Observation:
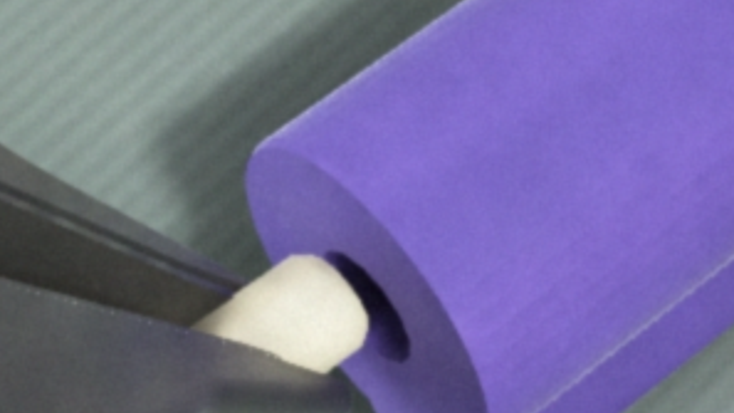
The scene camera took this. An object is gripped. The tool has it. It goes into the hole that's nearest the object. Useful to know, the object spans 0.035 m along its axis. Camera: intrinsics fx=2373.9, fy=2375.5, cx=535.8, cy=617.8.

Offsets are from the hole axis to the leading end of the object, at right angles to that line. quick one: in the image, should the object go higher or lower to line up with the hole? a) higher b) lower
b
